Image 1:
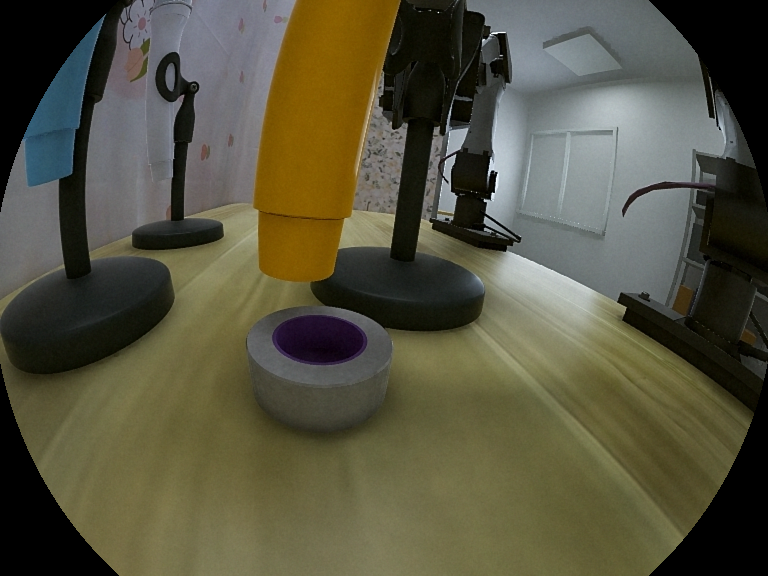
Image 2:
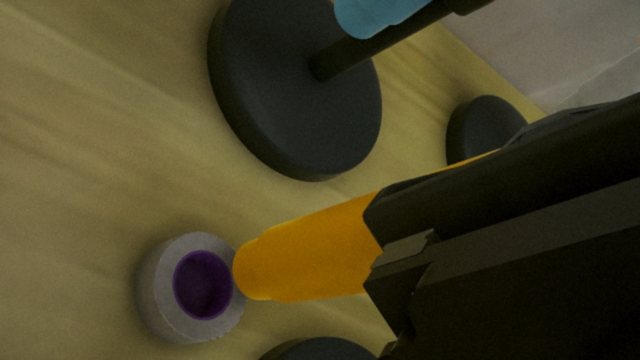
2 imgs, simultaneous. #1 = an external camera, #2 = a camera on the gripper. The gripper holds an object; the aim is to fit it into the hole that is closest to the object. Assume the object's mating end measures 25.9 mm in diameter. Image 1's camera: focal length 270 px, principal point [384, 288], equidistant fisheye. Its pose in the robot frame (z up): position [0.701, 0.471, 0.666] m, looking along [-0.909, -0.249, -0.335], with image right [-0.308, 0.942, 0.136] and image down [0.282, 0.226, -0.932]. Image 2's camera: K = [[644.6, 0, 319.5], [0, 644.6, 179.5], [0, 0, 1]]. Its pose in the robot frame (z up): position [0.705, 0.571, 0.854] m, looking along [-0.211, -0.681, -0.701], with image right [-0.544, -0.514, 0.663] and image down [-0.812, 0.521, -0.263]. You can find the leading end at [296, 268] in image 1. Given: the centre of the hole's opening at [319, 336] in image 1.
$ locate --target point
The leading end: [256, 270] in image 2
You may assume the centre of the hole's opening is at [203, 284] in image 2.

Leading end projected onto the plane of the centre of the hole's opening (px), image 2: [233, 276]
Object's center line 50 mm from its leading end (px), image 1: [318, 110]
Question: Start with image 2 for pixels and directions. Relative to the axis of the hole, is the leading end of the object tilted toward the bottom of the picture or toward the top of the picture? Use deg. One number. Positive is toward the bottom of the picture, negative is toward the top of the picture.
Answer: -1.3
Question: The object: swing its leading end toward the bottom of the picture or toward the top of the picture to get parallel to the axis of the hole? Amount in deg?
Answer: Down, 1.3°
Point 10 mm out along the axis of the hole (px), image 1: [321, 306]
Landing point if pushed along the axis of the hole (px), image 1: [295, 315]
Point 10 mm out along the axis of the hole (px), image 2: [217, 281]
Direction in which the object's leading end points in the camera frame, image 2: [-0.64, 0.24, 0.73]
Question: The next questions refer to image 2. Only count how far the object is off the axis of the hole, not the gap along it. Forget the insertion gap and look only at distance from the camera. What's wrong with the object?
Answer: Too far from the camera.
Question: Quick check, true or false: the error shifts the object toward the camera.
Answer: False
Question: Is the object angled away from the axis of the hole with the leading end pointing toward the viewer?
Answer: No
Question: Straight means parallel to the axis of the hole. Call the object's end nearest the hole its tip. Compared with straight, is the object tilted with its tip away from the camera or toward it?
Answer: It's tilted with its tip away from the camera.
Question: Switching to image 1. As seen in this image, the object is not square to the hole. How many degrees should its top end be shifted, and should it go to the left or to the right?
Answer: 2.2 degrees, to the left
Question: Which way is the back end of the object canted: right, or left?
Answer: It's canted right.
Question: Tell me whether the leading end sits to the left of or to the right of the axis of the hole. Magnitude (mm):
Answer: Left, 8 mm
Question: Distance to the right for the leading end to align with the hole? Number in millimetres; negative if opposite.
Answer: 8
